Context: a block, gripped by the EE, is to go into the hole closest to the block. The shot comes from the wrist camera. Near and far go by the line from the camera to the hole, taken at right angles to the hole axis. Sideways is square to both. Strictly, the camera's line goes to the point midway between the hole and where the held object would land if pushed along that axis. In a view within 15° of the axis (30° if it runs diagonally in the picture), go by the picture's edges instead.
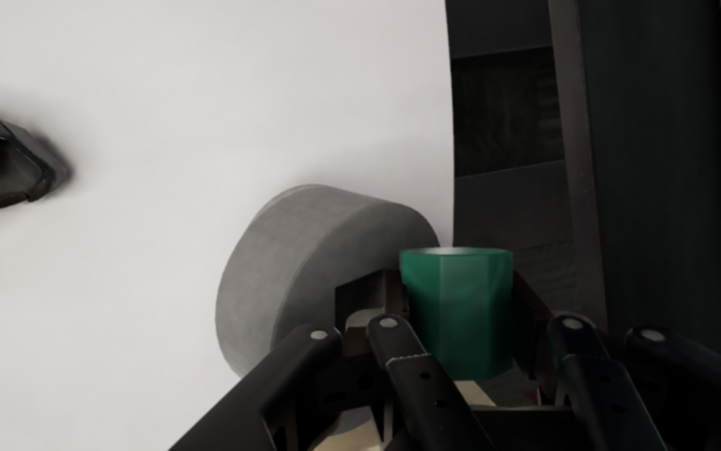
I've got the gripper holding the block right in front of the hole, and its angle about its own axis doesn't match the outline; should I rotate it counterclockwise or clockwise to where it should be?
Rotate it 12° counterclockwise.
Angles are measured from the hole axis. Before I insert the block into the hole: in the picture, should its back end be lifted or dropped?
Dropped
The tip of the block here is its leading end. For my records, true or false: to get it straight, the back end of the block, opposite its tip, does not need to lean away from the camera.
False
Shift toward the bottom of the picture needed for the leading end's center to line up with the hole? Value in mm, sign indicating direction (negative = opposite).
13.5
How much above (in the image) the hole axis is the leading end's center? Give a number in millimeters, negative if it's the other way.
13.5
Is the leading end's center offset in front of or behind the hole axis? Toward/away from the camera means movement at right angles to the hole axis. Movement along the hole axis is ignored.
Behind
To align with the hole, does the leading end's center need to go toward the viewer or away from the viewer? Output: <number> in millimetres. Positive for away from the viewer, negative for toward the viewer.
-4.3
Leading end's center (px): [412, 300]
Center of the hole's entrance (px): [373, 321]
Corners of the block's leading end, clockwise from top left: [396, 249], [427, 247], [427, 348], [396, 357]
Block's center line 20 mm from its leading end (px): [457, 307]
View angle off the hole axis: 53°
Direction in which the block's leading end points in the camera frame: [-0.69, 0.01, 0.72]
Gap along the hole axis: 9.7 mm
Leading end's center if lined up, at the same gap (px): [391, 330]
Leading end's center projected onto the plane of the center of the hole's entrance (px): [393, 292]
